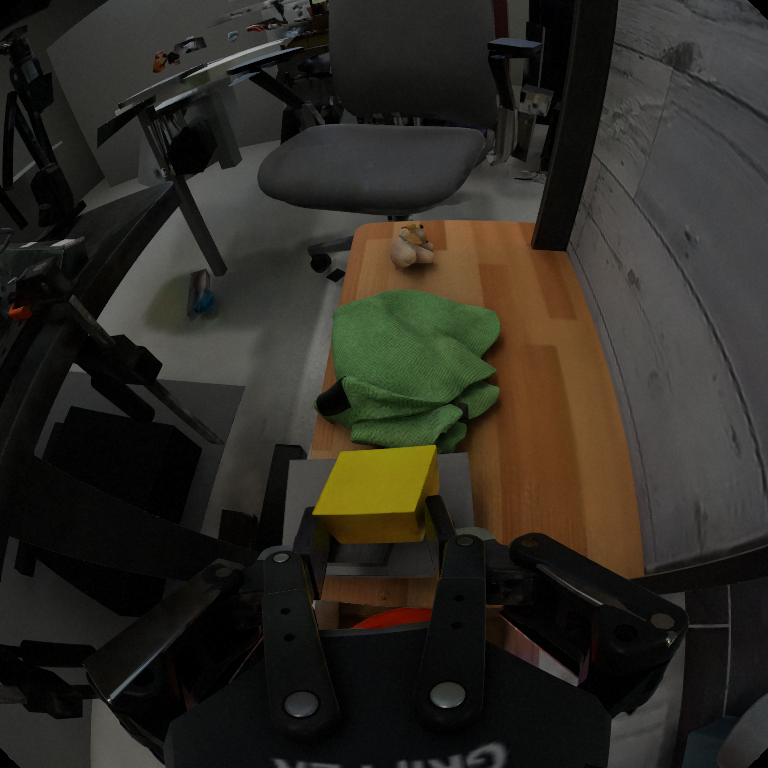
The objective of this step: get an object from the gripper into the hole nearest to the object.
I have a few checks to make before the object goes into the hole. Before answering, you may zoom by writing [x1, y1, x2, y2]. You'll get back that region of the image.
[260, 380, 530, 650]
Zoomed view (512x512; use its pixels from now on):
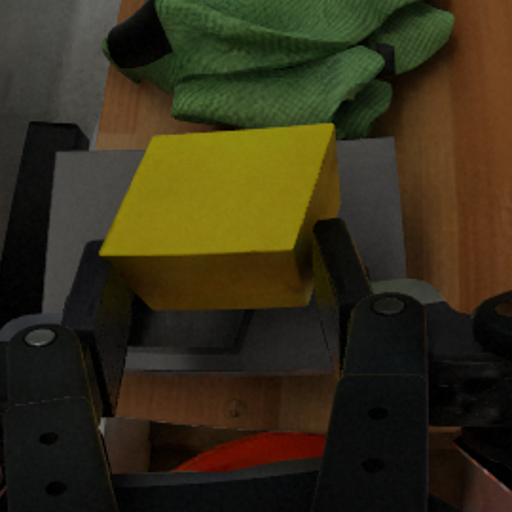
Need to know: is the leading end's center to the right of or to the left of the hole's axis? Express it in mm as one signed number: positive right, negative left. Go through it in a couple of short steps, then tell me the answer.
Leading end at [247, 257], hole at [178, 296]
Gap along the axis ≈ 21.4 mm
Pushed straight in, it lands at [255, 272]
Its miss has a component of 76.8 px right
Scale that way ≈ 3.55 px/mm
Offset = 76.8 / 3.55 = 21.6 mm
Answer: 21.6
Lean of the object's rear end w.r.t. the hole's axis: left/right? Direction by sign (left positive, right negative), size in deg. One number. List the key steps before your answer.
Leading end at [247, 257]
30 mm back along its center line: [225, 211]
If it were straight, that would be at [233, 229]
The difference has a component of 8.0 px left
At about 4.71 px/mm, that's 8.0 / 4.71 = 1.7 mm
Its rear end leans asin(1.7 / 30) = 3° that way, so its leading end points right
Answer: 3
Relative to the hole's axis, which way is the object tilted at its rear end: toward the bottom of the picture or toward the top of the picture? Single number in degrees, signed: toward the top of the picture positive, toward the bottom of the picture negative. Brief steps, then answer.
Leading end at [247, 257]
30 mm back along its center line: [225, 211]
If it were straight, that would be at [233, 229]
The difference has a component of 18.5 px toward the top of the picture
At about 4.52 px/mm, that's 18.5 / 4.52 = 4.1 mm
Its rear end leans asin(4.1 / 30) = 8° that way, so its leading end points toward the bottom of the picture
Answer: 8
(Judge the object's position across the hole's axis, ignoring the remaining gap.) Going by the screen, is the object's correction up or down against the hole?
The correction is down on the screen.
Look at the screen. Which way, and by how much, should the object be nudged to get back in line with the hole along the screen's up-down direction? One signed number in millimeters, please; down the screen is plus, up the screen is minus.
+6.9 mm
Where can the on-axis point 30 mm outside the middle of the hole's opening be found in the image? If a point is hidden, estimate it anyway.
[154, 279]
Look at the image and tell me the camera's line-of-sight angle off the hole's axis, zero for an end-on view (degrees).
14 degrees
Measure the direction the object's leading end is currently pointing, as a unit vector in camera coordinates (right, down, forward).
[0.17, 0.63, 0.75]
